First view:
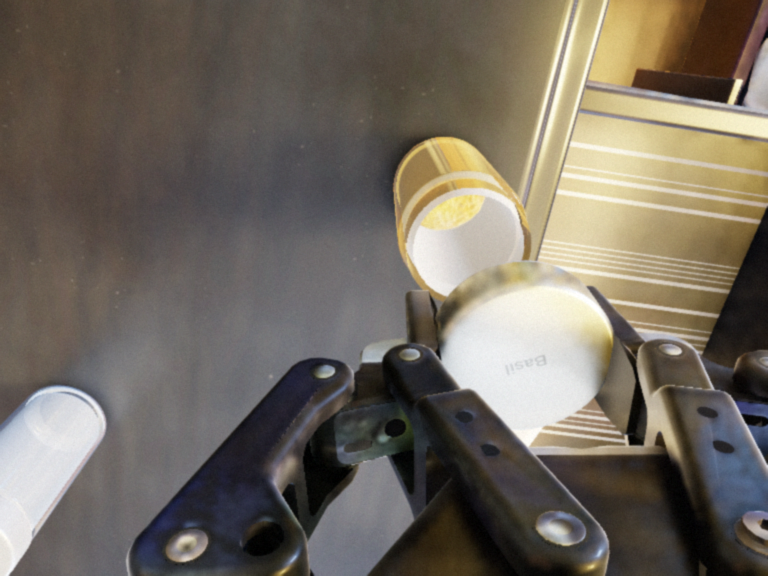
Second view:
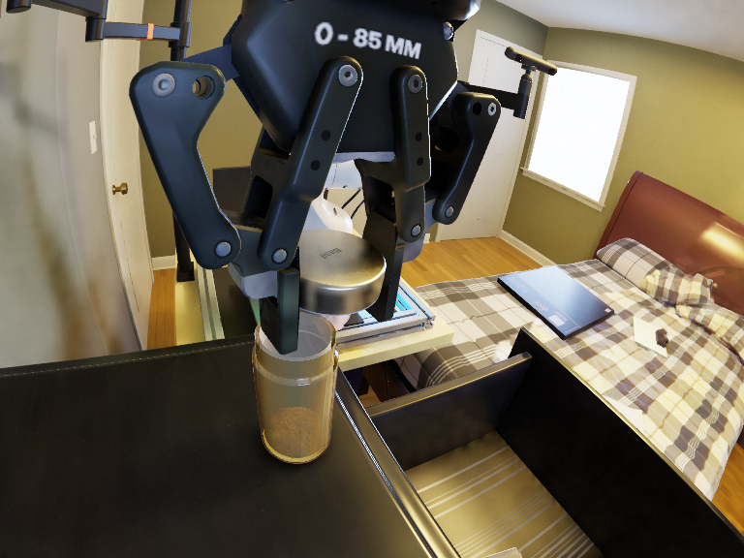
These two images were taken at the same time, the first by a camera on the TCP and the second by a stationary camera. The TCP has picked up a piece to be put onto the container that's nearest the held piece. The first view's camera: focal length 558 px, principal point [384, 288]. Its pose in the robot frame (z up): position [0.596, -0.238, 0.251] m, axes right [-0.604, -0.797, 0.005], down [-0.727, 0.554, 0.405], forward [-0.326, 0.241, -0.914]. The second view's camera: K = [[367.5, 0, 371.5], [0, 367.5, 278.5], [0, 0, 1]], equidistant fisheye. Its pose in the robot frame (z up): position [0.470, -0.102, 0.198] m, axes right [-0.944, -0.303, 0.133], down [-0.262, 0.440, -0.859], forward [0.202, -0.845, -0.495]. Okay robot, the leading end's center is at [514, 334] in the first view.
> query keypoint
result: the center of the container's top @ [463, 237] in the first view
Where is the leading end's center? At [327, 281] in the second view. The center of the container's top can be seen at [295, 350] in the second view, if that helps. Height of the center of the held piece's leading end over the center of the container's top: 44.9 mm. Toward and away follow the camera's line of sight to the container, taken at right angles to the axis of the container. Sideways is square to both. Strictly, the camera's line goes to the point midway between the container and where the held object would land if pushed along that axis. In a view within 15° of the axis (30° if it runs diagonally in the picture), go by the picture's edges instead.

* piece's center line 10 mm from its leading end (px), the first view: [522, 356]
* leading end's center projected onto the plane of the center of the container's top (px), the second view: [321, 361]
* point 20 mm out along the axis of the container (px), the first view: [472, 259]
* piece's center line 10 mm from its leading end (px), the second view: [330, 260]
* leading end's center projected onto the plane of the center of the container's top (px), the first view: [485, 271]
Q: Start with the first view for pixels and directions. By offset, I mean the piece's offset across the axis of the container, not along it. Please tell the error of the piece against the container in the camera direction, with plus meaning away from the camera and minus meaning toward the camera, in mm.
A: +14.3 mm
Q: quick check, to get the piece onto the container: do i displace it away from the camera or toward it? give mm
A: toward the camera, 14.3 mm
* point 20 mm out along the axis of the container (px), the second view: [295, 318]
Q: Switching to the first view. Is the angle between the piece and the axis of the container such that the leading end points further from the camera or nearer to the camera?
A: nearer
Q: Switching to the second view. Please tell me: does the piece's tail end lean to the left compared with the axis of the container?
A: no
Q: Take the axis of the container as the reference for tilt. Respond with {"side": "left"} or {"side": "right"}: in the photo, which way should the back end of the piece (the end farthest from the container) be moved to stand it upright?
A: {"side": "left"}
